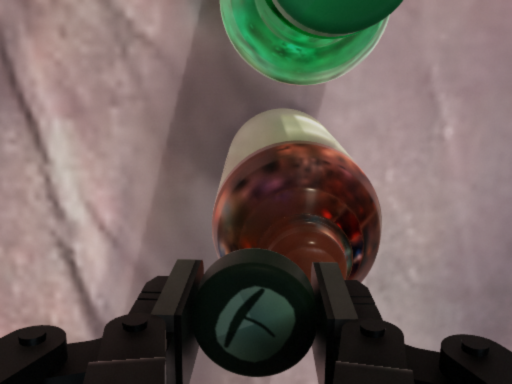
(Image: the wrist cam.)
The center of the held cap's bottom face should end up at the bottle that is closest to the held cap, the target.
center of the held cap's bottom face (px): [256, 299]
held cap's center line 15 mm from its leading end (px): [255, 324]

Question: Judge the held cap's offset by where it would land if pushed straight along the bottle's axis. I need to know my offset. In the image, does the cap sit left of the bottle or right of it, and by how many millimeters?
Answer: Left of it, 14.9 mm

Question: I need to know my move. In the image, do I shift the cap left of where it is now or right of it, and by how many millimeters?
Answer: Right of it, 14.9 mm
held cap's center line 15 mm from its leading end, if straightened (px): [256, 328]

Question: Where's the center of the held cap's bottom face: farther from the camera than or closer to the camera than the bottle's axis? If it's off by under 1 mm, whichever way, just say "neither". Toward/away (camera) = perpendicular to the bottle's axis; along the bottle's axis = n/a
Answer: closer
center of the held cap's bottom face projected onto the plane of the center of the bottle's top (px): [257, 266]
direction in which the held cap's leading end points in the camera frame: [0.01, -0.20, 0.98]
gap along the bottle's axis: 22.9 mm
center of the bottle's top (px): [307, 278]

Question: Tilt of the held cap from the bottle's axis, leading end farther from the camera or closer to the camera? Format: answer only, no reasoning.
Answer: farther

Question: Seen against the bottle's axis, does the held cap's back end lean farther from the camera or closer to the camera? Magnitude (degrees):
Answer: closer, 4°
